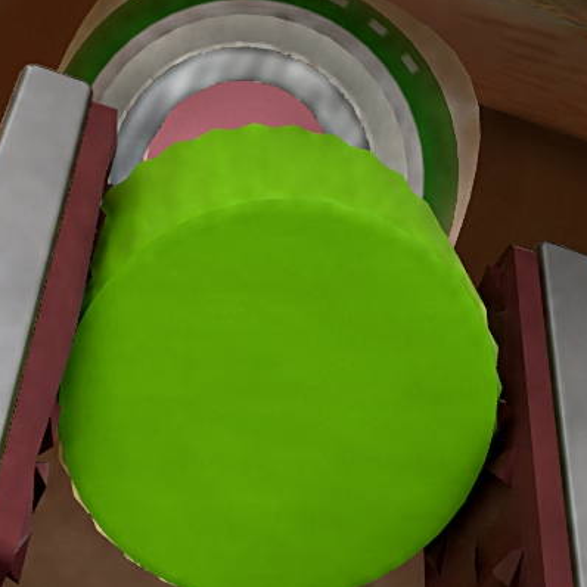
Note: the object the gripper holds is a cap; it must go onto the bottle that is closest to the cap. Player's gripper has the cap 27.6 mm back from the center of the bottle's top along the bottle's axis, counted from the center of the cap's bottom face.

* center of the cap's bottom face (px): (260, 320)
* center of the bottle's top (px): (241, 177)
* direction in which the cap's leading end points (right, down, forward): [-0.09, -0.25, 0.96]
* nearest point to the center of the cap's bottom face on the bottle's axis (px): (235, 179)
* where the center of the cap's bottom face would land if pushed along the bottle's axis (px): (261, 292)

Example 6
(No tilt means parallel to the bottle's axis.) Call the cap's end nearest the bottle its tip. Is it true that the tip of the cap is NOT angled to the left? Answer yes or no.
no

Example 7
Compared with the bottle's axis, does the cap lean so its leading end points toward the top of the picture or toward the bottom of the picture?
up

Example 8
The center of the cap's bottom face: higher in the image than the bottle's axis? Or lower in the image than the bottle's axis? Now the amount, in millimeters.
lower, 11 mm

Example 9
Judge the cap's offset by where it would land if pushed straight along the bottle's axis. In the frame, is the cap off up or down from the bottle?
down

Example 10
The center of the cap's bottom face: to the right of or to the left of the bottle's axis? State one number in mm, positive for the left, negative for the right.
-2

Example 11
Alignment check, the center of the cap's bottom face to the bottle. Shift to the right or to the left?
left
